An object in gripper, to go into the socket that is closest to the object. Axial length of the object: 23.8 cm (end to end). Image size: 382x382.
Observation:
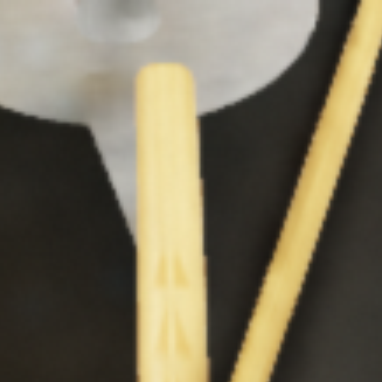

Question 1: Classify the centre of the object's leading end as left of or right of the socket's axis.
Right

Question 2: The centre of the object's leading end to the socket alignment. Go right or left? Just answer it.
Left

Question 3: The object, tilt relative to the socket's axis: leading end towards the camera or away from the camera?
Towards

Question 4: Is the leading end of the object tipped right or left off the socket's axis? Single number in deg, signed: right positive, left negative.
2
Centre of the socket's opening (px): (117, 18)
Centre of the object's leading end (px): (164, 74)
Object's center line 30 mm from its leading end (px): (171, 289)
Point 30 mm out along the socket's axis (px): (128, 201)
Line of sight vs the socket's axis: 45 degrees
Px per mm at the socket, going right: 8.3
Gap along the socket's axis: 10.4 mm
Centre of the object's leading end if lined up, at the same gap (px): (121, 75)
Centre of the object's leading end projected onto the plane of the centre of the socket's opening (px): (159, 17)
